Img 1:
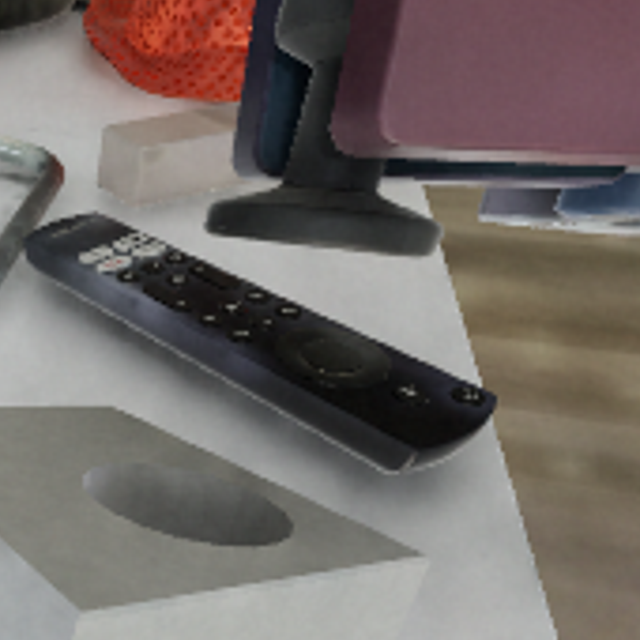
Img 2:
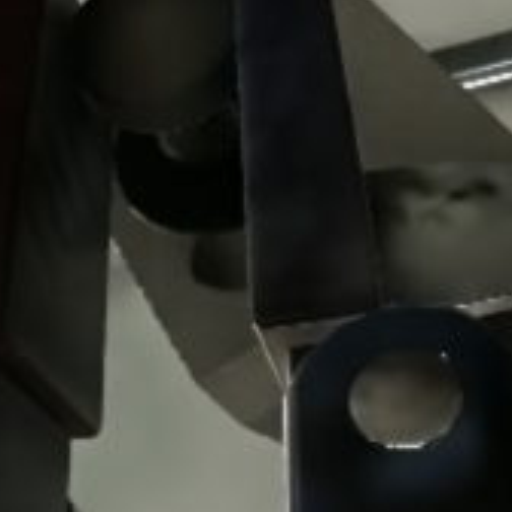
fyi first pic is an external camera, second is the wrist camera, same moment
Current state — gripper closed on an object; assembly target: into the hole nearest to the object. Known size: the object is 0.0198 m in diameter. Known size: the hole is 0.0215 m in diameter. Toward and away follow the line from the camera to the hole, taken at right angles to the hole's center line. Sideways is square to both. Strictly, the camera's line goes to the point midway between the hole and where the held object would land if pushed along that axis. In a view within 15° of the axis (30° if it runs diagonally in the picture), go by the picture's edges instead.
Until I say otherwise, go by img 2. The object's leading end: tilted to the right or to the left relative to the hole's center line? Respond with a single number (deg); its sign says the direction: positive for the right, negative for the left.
-1
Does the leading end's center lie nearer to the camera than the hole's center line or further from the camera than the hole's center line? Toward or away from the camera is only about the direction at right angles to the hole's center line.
nearer
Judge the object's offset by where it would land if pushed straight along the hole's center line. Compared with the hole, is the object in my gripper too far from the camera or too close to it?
It's too close to the camera.
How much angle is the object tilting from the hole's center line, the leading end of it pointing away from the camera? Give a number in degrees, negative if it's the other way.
0
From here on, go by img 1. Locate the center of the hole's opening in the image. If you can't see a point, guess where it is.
(183, 499)
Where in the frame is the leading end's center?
(310, 247)
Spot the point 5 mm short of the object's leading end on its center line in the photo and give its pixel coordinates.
(327, 191)
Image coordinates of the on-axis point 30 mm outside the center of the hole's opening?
(268, 198)
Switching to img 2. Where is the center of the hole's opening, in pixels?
(243, 215)
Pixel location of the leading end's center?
(212, 155)
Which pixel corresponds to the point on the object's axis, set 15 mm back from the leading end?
(172, 73)
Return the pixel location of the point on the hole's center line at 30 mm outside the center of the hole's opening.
(179, 92)
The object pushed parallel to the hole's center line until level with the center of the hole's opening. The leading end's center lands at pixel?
(265, 254)
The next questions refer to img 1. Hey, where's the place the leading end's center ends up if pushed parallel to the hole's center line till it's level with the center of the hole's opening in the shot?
(232, 497)
